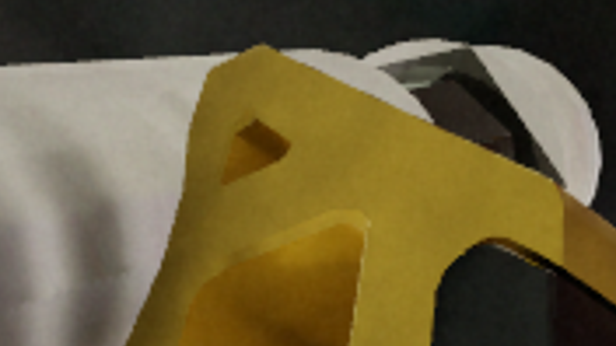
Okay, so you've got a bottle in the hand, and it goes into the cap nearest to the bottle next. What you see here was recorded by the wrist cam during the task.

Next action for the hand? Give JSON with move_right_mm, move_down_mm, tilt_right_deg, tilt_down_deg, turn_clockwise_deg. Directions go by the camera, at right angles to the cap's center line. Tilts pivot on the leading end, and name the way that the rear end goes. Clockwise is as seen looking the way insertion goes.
{"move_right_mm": 0.0, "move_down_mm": 0.0, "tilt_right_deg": 8, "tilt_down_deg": -3, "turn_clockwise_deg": 0}

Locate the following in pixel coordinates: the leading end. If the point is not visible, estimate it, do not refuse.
[426, 175]

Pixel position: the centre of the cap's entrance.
[431, 173]

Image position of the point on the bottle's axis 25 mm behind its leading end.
[301, 213]

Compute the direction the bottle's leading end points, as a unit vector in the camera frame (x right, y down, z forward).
[0.50, -0.03, 0.86]

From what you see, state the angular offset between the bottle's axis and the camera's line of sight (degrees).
23

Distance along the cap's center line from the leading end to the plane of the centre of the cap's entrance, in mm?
Can't tell exactly from nearly end-on: probably 0 to 11 mm. A side view would settle it.

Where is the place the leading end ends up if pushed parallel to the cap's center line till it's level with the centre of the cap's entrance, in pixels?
[431, 174]

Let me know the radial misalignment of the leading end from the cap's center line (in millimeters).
0.0
